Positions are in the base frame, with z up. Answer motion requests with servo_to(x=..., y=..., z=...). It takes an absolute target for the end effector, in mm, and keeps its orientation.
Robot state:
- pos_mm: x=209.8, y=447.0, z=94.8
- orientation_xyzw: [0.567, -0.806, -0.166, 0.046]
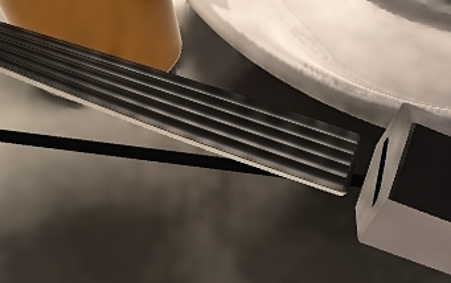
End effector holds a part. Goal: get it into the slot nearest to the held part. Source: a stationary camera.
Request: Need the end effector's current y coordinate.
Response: 447.0

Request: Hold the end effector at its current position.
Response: servo_to(x=209.8, y=447.0, z=94.8)
